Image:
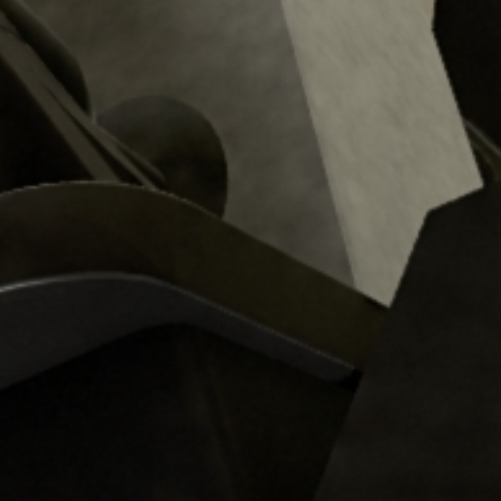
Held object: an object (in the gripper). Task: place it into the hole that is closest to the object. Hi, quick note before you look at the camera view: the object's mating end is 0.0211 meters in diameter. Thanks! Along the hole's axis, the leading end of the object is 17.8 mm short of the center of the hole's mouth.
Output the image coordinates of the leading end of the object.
[140, 197]
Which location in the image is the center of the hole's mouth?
[135, 196]
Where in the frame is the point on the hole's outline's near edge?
[212, 242]
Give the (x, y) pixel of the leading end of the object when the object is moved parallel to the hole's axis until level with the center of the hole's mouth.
[226, 247]
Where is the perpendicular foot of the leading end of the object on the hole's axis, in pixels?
[49, 147]
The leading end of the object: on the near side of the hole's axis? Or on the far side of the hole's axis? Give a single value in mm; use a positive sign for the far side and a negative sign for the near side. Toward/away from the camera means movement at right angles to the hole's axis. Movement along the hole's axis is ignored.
-15.5
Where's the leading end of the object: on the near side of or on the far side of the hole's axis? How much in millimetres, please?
Near side, 15.5 mm
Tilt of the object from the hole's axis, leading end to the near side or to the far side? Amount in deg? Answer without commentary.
Far side, 3 degrees
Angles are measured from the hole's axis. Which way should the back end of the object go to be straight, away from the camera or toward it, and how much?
Away from the camera, 3 degrees.
